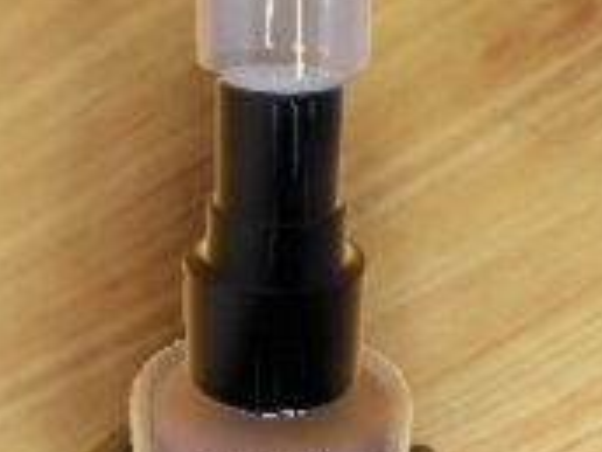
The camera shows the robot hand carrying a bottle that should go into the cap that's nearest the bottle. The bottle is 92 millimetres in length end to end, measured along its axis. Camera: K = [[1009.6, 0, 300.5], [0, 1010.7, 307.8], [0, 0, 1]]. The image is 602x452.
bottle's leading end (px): x=281, y=78
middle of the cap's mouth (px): x=283, y=61
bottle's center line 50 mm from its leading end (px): x=270, y=447
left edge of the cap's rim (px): x=205, y=59
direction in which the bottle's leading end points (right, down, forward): [0.04, -0.90, -0.44]
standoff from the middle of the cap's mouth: 1.4 mm
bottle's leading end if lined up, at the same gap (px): x=283, y=74
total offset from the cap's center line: 2.0 mm
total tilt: 2.0°
